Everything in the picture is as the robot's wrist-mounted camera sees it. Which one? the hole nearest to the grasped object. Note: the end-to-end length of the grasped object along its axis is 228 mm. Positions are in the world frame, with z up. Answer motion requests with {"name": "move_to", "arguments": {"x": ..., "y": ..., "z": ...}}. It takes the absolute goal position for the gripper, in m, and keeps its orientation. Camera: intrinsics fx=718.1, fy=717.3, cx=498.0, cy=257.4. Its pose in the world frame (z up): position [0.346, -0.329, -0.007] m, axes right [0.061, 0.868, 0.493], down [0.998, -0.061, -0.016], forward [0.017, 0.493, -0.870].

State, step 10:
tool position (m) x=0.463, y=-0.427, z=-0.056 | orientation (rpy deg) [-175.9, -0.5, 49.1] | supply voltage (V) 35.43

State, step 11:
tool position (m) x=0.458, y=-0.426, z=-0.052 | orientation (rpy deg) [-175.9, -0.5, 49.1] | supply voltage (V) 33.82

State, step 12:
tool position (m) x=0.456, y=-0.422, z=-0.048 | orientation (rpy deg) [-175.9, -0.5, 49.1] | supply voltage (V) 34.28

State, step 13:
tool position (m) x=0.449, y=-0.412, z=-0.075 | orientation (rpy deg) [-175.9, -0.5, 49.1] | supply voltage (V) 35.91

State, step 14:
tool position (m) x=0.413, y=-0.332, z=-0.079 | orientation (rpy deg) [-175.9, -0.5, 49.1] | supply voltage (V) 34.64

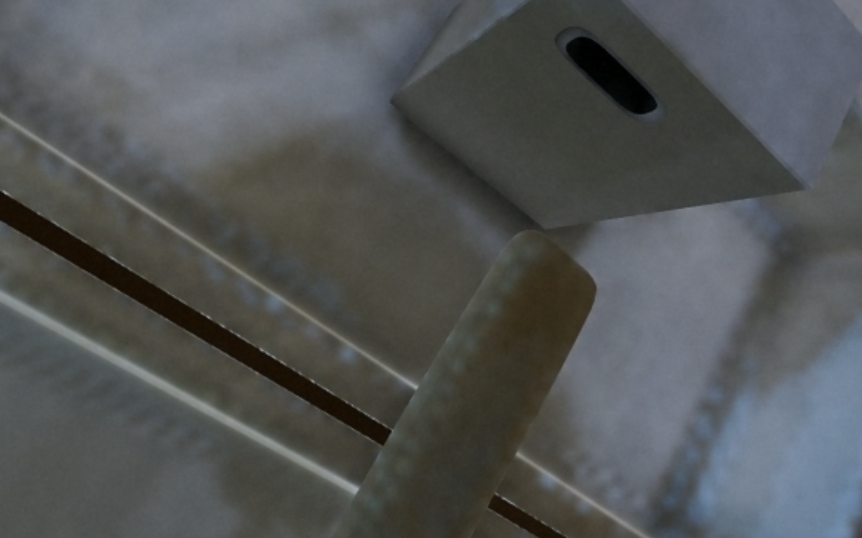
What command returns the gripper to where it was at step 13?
{"name": "move_to", "arguments": {"x": 0.449, "y": -0.412, "z": -0.075}}

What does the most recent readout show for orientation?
[-175.9, -0.5, 49.1]

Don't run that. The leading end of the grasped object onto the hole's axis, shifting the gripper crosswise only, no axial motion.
{"name": "move_to", "arguments": {"x": 0.411, "y": -0.334, "z": -0.088}}

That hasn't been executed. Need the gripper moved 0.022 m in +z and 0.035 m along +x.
{"name": "move_to", "arguments": {"x": 0.448, "y": -0.332, "z": -0.057}}
